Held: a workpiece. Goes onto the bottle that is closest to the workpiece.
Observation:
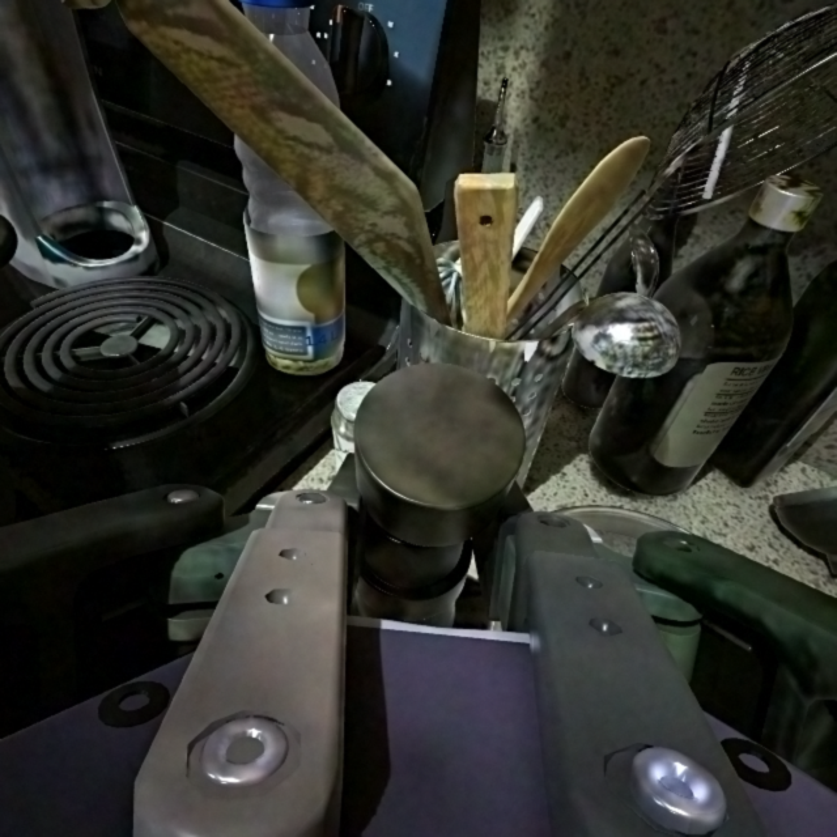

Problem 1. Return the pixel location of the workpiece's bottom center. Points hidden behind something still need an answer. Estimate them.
[431, 478]

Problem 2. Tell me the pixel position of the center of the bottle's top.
[417, 498]

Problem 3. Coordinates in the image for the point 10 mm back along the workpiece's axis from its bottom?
[435, 454]

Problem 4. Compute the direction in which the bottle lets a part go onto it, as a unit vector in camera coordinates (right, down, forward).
[-0.08, 0.70, 0.71]

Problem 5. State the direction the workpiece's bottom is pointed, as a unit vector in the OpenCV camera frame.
[-0.06, 0.55, 0.83]

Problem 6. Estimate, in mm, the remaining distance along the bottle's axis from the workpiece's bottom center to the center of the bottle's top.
11.1 mm

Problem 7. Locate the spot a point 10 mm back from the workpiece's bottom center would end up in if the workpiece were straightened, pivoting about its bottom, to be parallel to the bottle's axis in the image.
[436, 445]

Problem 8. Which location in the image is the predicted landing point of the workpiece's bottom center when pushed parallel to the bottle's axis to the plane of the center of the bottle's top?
[426, 509]

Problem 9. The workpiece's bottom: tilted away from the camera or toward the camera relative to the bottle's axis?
away

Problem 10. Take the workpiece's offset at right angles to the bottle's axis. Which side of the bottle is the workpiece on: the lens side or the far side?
the lens side

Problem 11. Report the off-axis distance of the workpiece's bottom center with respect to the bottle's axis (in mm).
3.5
